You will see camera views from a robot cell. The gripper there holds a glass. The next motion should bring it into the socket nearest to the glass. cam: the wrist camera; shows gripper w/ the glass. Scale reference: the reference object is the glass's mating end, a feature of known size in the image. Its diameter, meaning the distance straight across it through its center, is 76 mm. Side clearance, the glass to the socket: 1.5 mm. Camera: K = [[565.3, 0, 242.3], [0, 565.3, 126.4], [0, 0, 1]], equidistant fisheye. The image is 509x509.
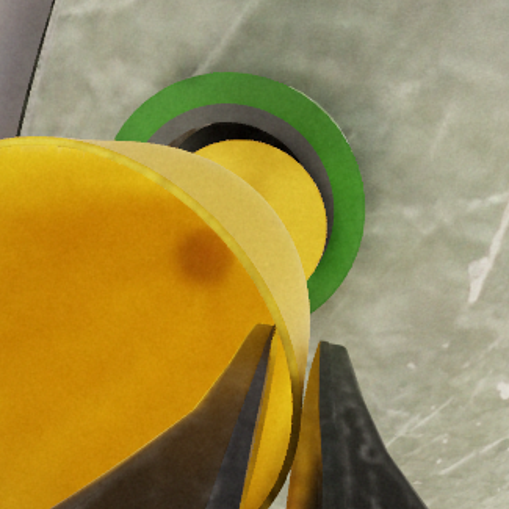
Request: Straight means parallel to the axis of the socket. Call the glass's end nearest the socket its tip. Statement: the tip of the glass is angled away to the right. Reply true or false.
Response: true
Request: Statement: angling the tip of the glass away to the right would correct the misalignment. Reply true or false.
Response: false
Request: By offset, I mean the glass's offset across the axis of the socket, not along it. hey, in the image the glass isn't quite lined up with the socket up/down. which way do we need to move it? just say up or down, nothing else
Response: up
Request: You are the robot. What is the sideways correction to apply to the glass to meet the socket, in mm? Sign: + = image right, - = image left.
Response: -6.7 mm
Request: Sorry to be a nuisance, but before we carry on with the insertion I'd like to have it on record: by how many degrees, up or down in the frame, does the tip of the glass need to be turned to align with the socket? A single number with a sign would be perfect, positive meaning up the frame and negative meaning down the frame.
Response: +3°
